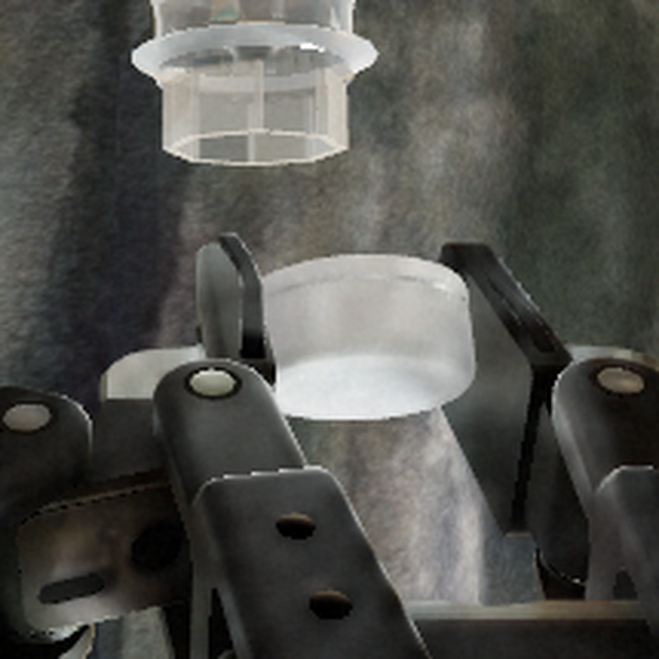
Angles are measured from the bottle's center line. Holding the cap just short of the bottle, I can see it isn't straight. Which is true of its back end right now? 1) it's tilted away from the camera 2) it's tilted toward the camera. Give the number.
2
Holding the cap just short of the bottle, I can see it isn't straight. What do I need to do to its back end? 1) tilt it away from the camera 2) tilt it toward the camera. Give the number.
1
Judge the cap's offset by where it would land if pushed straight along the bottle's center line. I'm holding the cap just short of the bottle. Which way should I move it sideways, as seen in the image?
Left.
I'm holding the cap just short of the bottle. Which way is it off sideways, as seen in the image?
Right.
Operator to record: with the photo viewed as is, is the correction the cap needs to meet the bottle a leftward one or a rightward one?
Leftward
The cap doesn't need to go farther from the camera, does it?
No, it doesn't.
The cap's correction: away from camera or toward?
Toward the camera.
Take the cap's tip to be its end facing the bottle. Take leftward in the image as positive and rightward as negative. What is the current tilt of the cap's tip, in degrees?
2°
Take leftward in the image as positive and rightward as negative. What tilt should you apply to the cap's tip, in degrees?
-2°
